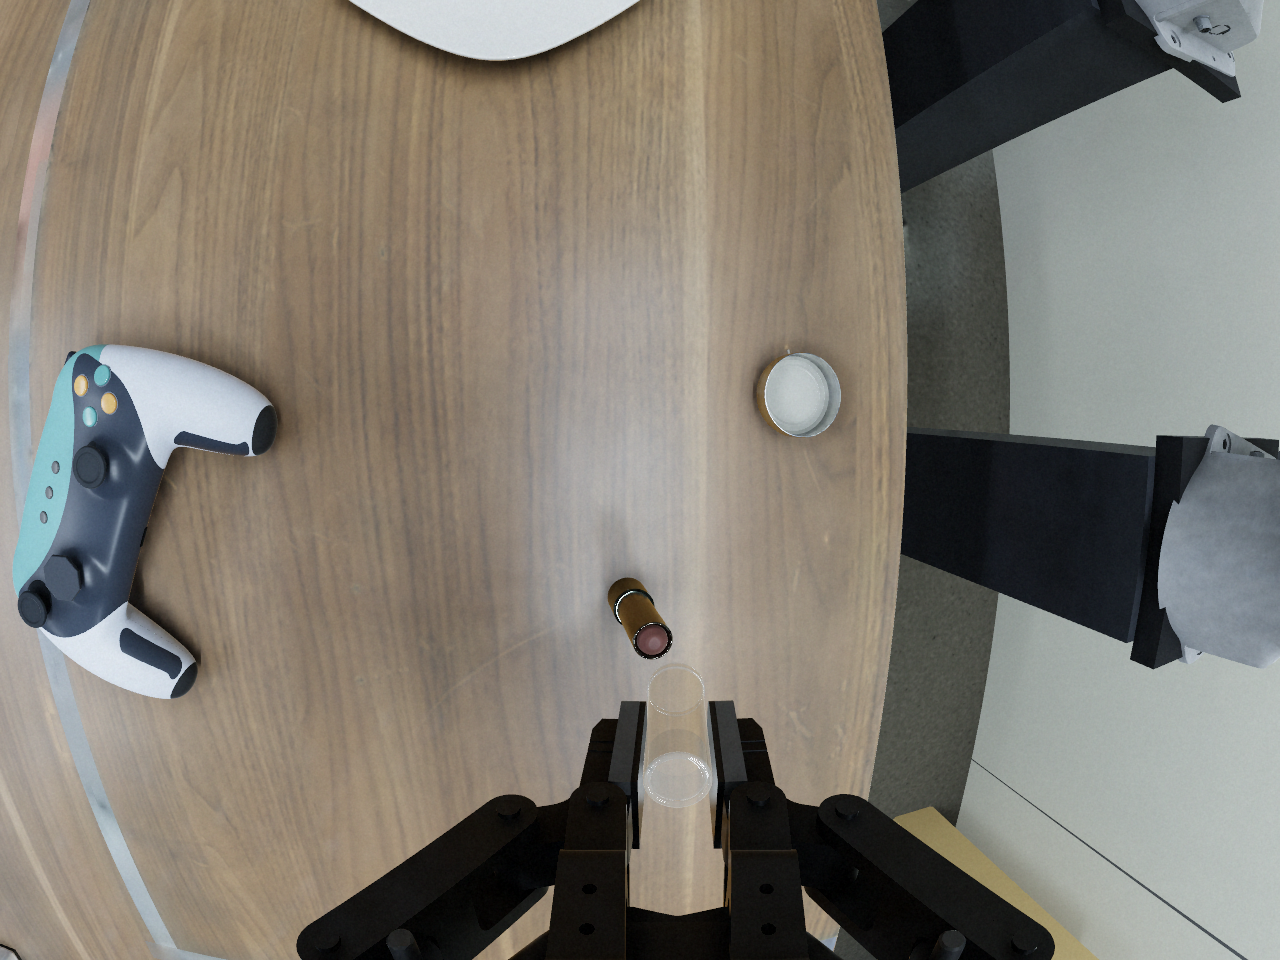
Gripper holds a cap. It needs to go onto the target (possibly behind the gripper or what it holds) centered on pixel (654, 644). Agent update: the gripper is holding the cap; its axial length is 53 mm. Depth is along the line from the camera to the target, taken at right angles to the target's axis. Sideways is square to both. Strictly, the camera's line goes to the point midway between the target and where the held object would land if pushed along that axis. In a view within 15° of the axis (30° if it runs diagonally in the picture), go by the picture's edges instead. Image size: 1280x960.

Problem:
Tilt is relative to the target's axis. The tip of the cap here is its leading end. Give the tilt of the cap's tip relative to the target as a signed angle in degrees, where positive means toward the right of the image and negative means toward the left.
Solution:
+12.3°

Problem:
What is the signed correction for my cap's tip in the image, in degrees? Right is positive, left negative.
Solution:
-12.3°

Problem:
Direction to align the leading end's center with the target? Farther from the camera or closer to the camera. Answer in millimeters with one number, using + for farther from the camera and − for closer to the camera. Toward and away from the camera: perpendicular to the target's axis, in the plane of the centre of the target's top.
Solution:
-2.7

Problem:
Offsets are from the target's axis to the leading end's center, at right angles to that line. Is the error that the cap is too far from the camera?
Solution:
Yes

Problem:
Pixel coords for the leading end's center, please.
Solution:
(675, 687)

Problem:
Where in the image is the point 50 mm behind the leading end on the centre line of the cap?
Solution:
(677, 776)

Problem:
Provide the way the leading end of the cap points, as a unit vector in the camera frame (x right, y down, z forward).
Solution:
[0.04, -0.14, 0.99]

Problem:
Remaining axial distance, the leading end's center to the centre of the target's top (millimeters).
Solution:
32.0 mm

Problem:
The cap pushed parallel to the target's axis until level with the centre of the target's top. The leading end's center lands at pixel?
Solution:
(655, 651)

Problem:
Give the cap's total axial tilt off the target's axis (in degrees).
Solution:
13.2°
